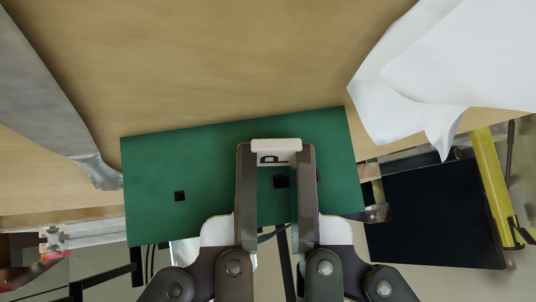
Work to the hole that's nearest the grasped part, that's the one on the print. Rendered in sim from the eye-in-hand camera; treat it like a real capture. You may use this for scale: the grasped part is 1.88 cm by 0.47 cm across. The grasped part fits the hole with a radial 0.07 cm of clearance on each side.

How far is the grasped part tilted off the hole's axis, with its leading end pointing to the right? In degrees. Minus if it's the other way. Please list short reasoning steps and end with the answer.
Leading end at [273, 161]
10 mm back along its center line: [275, 152]
If it were straight, that would be at [273, 157]
The difference has a component of 1.5 px to the right
At about 2.6 px/mm, that's 1.5 / 2.6 = 0.6 mm
Its rear end leans asin(0.6 / 10) = 3° that way, so its leading end points to the left
So: -3

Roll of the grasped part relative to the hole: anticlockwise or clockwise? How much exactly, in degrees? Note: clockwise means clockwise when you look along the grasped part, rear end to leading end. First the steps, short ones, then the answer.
Across its leading end, its midline runs from [250, 161] to [295, 160]
Matched to the hole, that would run from [250, 164] to [295, 158]
So it's rolled about 6° clockwise
So: 6° clockwise

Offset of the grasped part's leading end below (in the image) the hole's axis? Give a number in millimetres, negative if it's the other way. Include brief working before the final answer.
Leading end at [273, 161], hole at [295, 178]
Gap along the axis ≈ 13.3 mm
Pushed straight in, it lands at [272, 166]
Its miss has a component of 12.6 px toward the top of the picture
Scale that way ≈ 2.21 px/mm
Offset = 12.6 / 2.21 = 5.7 mm
So: -5.7

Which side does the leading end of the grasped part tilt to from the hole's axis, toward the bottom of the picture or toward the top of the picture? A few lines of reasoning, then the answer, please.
Leading end at [273, 161]
10 mm back along its center line: [275, 152]
If it were straight, that would be at [273, 157]
The difference has a component of 4.5 px toward the top of the picture
At about 2.56 px/mm, that's 4.5 / 2.56 = 1.8 mm
Its rear end leans asin(1.8 / 10) = 10° that way, so its leading end points toward the bottom of the picture
So: Down
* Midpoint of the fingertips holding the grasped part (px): [274, 152]
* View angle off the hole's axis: 8°
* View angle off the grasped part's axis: 20°
